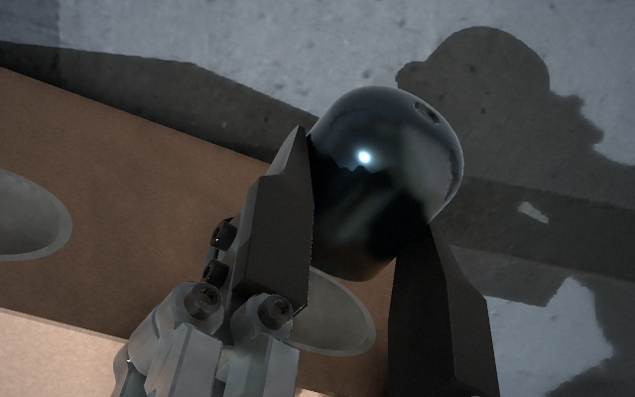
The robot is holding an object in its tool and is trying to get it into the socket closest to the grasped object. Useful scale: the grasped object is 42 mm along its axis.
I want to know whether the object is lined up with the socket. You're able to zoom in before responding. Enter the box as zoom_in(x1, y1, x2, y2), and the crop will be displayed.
zoom_in(100, 7, 490, 397)
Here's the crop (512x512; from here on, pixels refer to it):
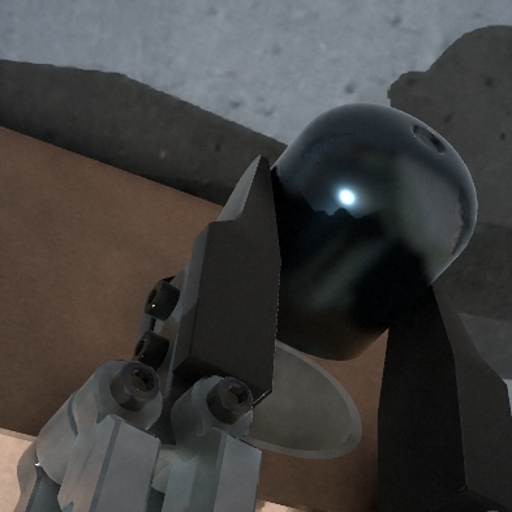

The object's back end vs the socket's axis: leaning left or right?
right

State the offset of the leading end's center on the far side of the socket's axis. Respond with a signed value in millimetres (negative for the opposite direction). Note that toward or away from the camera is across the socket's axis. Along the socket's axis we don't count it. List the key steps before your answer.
Leading end at (291, 292), socket at (262, 387)
Gap along the axis ≈ 15.0 mm
Pushed straight in, it lands at (259, 351)
Its miss has a component of 29.9 px farther from the camera
Scale that way ≈ 2.66 px/mm
Offset = 29.9 / 2.66 = 11.2 mm
=> 11.2

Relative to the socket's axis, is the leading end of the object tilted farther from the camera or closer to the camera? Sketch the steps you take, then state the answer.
If it were straight, the object would be seen about 64° from end-on
It's seen about 58° from end-on
Its back end leans 64 - 58 = 6° closer to the camera, so its leading end points farther from the camera
=> farther
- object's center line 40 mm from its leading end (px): (422, 146)
